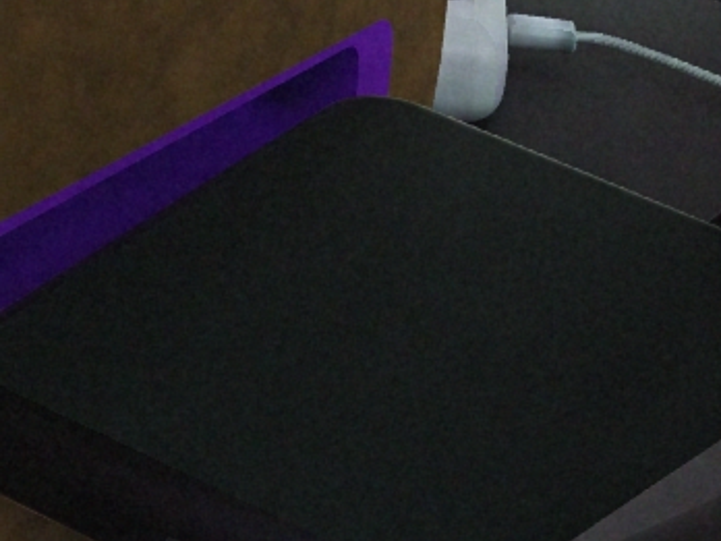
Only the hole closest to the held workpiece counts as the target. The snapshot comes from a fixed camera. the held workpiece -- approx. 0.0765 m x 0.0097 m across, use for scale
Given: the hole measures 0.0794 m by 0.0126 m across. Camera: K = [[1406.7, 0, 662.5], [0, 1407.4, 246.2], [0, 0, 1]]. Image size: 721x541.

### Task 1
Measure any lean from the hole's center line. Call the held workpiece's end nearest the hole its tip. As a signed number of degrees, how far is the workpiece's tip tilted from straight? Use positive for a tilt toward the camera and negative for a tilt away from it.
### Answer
+4°
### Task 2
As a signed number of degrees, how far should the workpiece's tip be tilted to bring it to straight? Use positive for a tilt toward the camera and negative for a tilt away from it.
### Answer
-4°
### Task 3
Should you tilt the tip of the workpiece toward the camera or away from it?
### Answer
away
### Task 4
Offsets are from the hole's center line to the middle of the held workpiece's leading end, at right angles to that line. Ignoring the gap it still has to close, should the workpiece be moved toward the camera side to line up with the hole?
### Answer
No
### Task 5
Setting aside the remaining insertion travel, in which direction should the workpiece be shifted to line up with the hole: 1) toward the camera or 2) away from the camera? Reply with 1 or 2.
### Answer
2
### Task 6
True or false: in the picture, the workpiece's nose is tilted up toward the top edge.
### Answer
True
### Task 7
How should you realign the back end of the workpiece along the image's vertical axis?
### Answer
Tilt it up
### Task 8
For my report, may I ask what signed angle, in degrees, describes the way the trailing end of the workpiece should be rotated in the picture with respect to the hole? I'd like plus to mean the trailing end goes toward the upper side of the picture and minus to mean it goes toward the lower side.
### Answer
+3°
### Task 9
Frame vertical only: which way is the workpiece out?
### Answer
Toward the bottom
